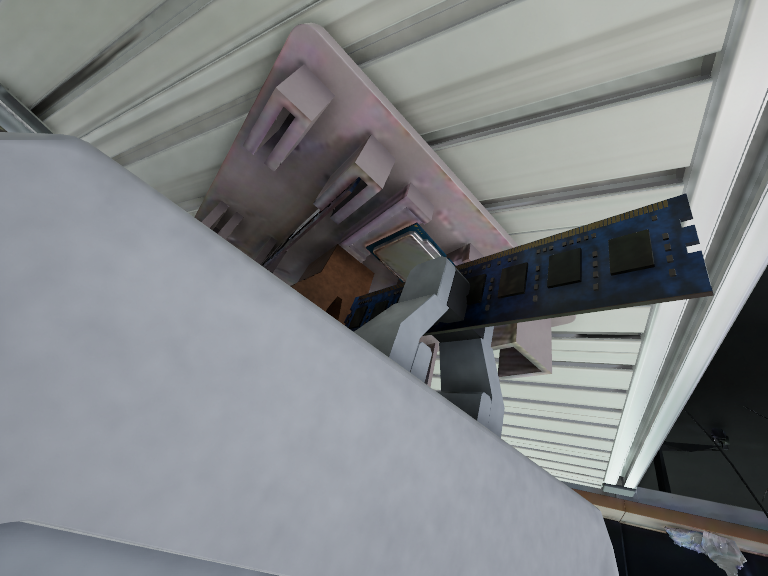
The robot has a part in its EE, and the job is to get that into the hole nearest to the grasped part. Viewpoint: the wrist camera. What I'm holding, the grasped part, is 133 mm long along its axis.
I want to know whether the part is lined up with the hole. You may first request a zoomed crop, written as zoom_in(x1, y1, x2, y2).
zoom_in(270, 160, 550, 440)
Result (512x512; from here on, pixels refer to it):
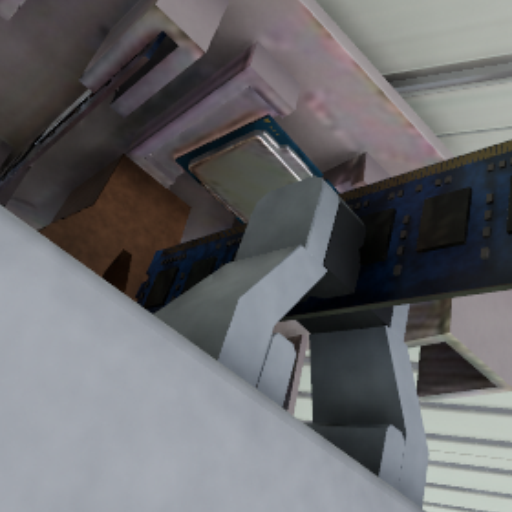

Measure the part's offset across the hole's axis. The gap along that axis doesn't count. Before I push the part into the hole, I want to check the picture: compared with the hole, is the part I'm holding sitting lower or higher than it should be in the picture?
lower

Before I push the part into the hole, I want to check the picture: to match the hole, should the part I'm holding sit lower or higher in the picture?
higher
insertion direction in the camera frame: [-0.65, 0.30, 0.70]

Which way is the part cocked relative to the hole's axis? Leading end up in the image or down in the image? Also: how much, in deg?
5 degrees up

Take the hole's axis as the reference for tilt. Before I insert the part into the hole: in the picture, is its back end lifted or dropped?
Dropped
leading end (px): (138, 295)

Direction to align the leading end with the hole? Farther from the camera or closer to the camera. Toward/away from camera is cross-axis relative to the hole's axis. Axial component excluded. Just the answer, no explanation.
farther

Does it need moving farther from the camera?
Yes.
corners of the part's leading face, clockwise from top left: (155, 252), (158, 254), (118, 343), (114, 341)

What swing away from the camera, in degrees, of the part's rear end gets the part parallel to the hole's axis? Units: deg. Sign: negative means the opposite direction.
2

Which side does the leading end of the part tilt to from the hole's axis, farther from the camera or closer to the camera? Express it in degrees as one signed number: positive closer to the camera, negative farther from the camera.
-2
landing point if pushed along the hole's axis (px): (101, 310)
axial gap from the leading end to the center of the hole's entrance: 19.5 mm
